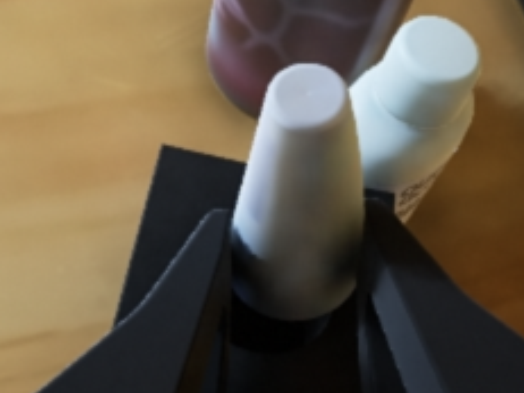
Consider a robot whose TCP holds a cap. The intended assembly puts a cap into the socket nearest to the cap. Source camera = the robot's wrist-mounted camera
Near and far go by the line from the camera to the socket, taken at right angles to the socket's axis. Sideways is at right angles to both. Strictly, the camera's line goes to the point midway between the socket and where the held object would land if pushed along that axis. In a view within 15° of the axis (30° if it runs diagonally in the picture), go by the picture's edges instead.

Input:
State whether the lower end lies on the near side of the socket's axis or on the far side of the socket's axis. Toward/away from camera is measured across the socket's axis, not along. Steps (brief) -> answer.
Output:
Lower end at (293, 261), socket at (265, 291)
Gap along the axis ≈ 3.6 mm
Pushed straight in, it lands at (289, 269)
Its miss has a component of 30.6 px to the far side
Scale that way ≈ 5.12 px/mm
Offset = 30.6 / 5.12 = 6.0 mm
=> far side

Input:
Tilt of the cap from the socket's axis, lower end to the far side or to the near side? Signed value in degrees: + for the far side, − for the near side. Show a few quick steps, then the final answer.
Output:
Lower end at (293, 261)
50 mm back along its center line: (306, 123)
If it were straight, that would be at (378, 88)
The difference has a component of 56.3 px to the near side
At about 6.71 px/mm, that's 56.3 / 6.71 = 8.4 mm
Its tail end leans asin(8.4 / 50) = 10° that way, so its lower end points to the far side
=> 10

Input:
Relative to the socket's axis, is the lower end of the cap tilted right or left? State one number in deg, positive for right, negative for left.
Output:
7

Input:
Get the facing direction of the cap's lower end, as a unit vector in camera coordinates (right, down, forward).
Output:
[0.01, 0.60, 0.80]

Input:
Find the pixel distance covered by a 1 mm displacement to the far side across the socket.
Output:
5.2

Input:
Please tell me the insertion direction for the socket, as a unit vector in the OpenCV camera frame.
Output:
[-0.16, 0.67, 0.73]

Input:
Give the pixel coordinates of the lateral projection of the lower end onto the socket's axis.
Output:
(269, 284)
